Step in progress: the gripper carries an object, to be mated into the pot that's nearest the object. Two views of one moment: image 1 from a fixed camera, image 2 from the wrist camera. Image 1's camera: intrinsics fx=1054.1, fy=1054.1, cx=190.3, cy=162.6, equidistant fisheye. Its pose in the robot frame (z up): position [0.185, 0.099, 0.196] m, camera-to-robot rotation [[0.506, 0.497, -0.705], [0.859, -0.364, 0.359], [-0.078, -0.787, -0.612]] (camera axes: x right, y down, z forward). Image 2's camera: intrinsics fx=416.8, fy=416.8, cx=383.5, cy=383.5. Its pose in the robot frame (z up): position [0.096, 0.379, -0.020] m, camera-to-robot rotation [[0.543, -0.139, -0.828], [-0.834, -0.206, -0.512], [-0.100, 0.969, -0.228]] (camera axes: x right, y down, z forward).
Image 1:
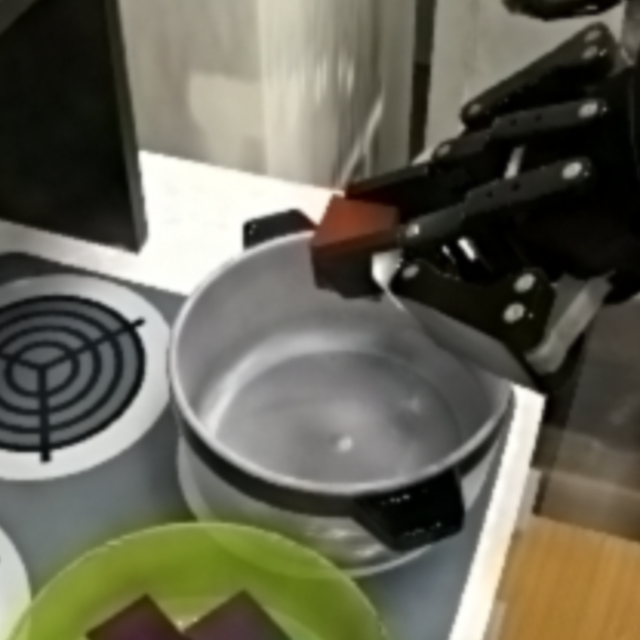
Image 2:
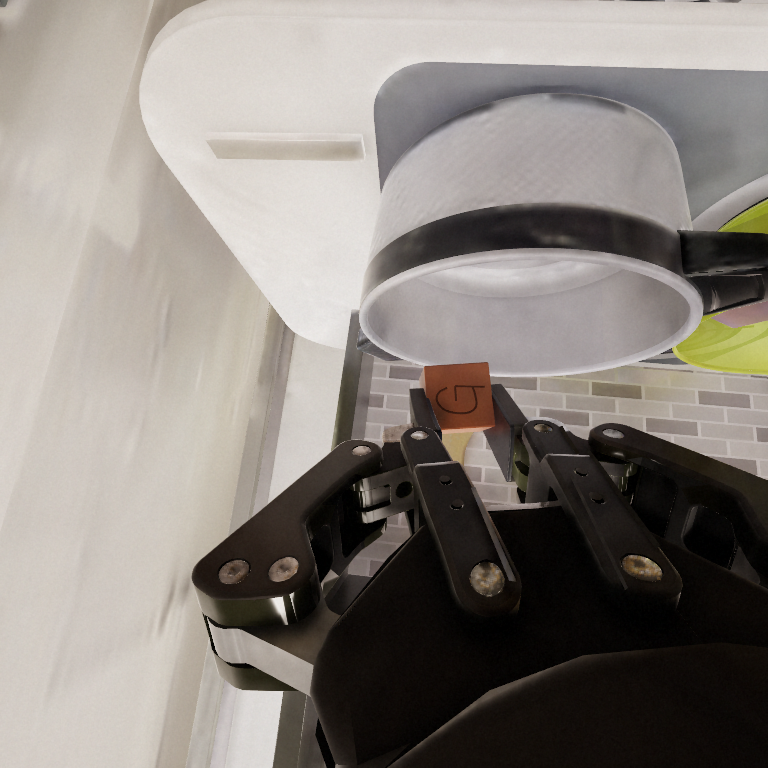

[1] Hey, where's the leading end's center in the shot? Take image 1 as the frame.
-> (358, 269)
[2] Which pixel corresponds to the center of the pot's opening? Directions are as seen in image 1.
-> (342, 345)
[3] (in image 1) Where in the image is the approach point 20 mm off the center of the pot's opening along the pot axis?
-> (343, 305)
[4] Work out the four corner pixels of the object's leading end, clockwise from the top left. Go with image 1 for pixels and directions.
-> (338, 237), (401, 251), (380, 303), (315, 288)
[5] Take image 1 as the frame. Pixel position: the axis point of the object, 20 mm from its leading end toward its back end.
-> (355, 233)
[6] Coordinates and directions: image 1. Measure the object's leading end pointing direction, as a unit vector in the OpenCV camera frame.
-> [0.19, 0.69, 0.70]
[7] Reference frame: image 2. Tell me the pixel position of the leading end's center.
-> (451, 370)
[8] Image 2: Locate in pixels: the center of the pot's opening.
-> (511, 337)
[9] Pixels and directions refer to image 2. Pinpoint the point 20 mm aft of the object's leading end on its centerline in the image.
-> (456, 419)
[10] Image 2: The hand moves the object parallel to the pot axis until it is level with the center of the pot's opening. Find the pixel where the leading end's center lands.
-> (453, 334)
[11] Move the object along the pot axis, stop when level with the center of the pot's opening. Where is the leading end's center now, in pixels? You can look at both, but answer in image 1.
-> (357, 300)
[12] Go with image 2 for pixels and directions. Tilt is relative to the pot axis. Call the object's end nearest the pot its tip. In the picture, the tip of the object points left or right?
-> left
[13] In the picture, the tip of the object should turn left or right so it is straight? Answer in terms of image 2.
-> right
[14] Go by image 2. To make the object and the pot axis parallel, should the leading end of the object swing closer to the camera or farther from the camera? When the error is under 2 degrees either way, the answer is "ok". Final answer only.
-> Farther
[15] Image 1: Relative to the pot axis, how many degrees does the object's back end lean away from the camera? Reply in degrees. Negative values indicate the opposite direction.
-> -8.1
